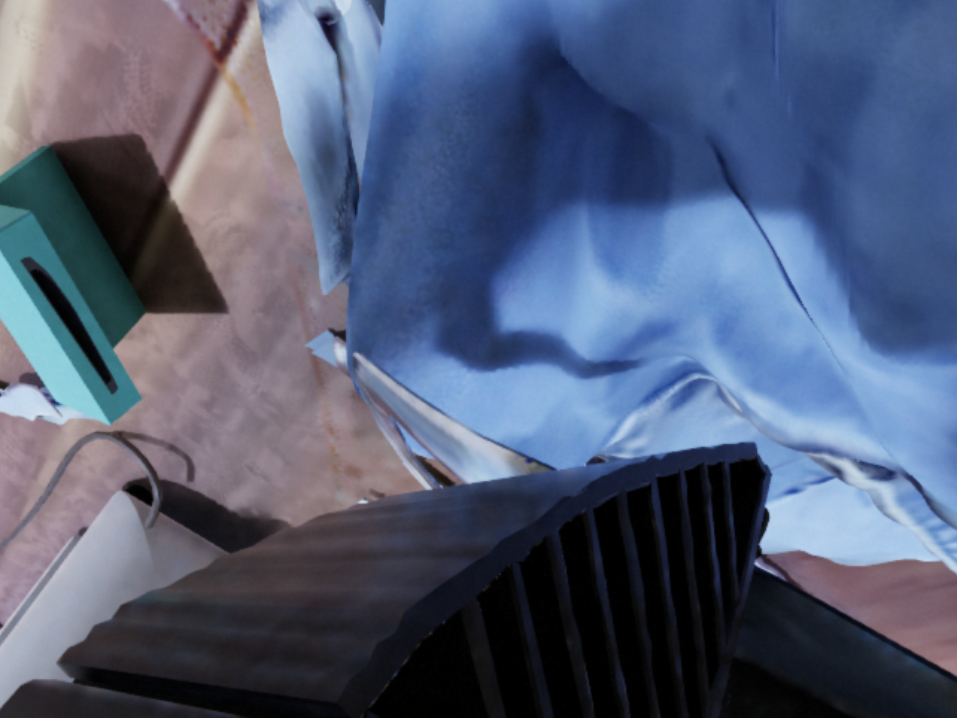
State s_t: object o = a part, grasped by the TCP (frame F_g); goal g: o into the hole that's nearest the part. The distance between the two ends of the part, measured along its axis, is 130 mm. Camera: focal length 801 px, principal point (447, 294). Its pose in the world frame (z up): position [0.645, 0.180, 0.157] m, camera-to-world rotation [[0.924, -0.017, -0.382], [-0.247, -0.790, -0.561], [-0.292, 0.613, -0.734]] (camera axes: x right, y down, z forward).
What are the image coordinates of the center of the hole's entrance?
(76, 326)
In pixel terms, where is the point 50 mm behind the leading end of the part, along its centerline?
(500, 494)
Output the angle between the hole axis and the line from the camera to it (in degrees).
31°
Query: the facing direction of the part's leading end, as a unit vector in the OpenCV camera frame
[-0.41, -0.02, 0.91]
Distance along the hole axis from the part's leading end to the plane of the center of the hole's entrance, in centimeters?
11.45 cm
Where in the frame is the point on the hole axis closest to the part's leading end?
(375, 428)
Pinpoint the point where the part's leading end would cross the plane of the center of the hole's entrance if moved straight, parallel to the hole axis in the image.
(88, 331)
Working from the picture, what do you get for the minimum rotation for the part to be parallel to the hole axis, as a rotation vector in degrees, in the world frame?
[7, 20, -23]
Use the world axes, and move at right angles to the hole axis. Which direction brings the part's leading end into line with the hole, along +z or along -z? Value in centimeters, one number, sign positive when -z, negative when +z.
-0.21
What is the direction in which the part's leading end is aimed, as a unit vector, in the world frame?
[-0.73, -0.39, -0.56]
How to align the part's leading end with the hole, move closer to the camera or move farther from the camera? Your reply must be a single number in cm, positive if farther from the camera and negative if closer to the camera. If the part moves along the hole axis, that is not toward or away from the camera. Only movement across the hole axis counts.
-0.43
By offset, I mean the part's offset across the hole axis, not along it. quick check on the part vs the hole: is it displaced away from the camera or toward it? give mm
away from the camera, 4.3 mm
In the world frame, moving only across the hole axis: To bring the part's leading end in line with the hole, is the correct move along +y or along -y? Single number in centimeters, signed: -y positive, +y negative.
-0.37
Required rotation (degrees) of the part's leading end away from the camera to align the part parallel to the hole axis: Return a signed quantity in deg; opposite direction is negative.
-31
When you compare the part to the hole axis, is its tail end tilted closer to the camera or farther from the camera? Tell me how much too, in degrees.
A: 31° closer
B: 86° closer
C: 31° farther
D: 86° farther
A
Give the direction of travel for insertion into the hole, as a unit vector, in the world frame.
[-0.96, 0.00, -0.29]
